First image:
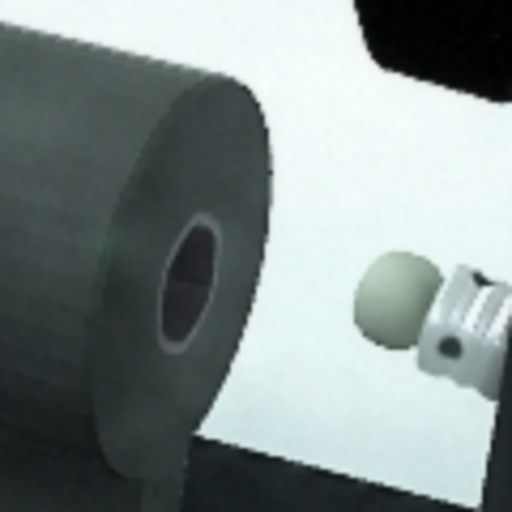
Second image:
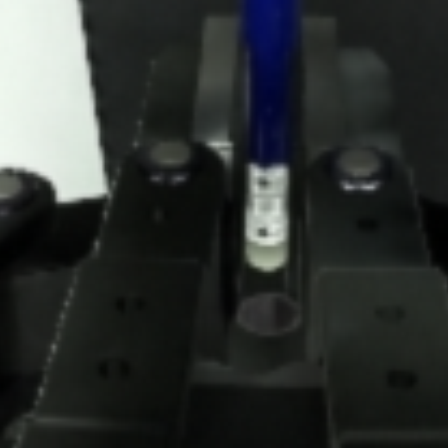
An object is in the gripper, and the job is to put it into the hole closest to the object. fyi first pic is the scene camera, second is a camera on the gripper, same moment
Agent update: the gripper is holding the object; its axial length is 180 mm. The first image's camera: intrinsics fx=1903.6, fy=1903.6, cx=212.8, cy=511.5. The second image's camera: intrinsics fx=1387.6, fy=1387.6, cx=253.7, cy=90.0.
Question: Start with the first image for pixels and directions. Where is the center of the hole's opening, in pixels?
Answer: [189, 284]
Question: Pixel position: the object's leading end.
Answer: [358, 284]
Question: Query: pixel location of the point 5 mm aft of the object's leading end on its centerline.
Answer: [431, 313]
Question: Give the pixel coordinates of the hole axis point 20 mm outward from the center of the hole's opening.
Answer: [479, 364]
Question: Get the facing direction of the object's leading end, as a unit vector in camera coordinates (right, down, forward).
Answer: [-0.88, -0.39, 0.25]
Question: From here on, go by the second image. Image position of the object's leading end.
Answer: [267, 265]
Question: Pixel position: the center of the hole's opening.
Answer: [269, 313]
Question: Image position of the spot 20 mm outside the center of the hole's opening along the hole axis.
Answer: [268, 203]
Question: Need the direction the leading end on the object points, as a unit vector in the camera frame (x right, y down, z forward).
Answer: [-0.01, 0.91, 0.41]
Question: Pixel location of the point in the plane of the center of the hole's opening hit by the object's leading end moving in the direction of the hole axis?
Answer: [267, 328]
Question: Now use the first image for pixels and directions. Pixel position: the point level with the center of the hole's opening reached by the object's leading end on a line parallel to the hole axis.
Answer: [191, 239]
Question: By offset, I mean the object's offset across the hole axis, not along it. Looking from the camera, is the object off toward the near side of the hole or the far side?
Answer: Near side
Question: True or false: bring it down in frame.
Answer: True
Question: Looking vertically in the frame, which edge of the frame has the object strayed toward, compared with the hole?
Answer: The top edge
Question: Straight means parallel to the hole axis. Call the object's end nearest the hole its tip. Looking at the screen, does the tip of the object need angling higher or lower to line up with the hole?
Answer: Lower
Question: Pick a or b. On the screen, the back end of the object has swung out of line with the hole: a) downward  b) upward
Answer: a
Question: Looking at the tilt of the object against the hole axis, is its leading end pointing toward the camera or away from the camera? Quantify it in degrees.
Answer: Toward, 3°
